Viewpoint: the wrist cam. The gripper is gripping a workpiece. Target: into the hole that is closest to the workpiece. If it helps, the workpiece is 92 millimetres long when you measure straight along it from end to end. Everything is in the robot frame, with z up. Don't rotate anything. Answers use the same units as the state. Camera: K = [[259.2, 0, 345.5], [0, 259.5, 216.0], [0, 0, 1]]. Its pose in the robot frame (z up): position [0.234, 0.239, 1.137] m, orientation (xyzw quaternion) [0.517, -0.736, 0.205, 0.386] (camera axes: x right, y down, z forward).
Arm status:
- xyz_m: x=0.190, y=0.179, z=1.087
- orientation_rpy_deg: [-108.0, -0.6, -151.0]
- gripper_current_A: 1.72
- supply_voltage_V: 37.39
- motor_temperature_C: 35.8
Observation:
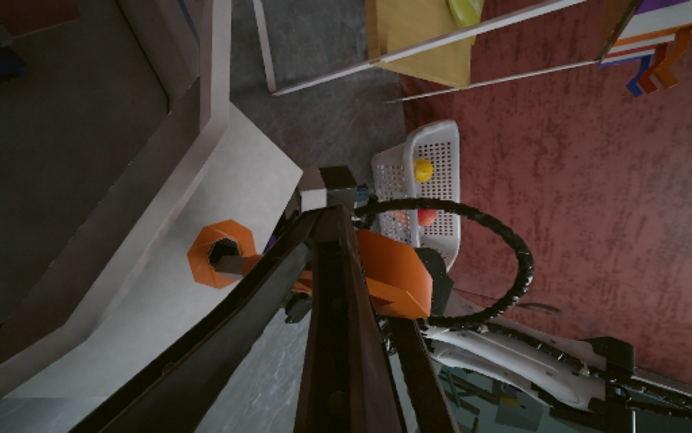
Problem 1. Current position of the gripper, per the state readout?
x=0.190, y=0.179, z=1.087
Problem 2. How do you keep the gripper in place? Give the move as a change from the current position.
x=0.000, y=0.000, z=0.000
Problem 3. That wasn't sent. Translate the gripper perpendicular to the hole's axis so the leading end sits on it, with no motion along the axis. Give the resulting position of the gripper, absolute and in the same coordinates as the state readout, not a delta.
x=0.193, y=0.174, z=1.087
